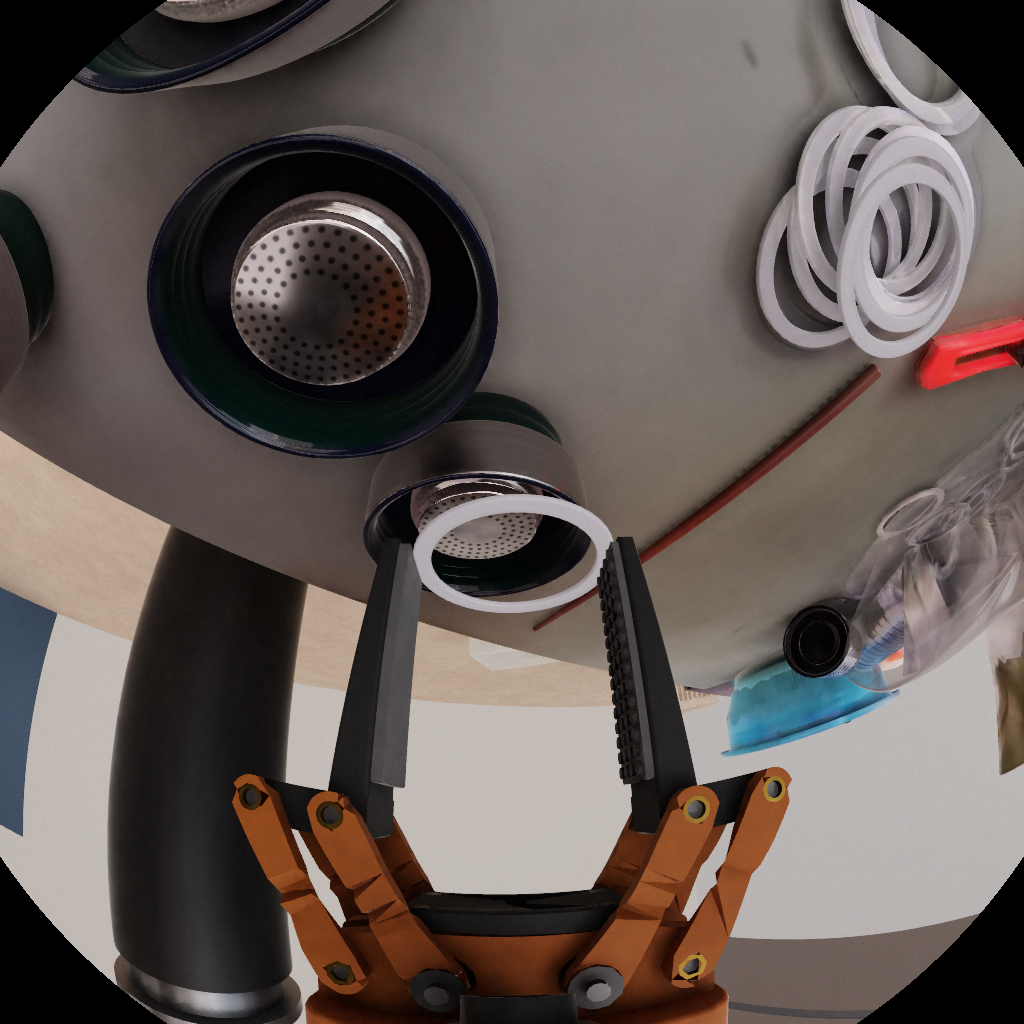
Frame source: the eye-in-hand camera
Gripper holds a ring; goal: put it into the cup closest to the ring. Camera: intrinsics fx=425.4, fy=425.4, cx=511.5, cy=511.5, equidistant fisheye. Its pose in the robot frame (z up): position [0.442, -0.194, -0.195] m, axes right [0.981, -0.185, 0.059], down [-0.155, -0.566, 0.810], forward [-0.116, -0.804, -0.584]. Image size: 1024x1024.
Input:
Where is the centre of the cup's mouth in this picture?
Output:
[477, 550]
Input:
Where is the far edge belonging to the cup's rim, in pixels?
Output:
[483, 595]
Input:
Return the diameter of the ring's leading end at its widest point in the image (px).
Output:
201
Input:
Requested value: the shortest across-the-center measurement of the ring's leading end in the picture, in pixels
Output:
115
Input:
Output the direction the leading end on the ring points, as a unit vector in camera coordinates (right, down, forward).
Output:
[-0.03, -0.76, 0.65]
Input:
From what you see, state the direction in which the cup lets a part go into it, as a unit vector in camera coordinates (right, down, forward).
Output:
[-0.06, -0.81, 0.58]
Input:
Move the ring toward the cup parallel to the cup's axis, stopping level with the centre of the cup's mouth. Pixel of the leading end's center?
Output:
[513, 549]
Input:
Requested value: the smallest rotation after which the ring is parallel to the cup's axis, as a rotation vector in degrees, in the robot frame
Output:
[5, 1, 0]
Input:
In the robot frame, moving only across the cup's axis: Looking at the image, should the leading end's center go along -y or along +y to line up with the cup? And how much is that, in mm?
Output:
2.5 mm +y
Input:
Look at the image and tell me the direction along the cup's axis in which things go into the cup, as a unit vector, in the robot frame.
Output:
[0.00, 0.00, -1.00]
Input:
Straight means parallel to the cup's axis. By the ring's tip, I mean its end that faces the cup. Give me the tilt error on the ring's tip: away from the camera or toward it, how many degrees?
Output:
Away from the camera, 5°
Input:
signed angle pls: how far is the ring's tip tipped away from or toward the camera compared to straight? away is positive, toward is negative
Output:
+5°
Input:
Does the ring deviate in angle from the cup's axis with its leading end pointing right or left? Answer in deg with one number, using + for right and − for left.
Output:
1
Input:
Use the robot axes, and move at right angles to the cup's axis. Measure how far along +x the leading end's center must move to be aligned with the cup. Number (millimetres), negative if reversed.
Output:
-10.2
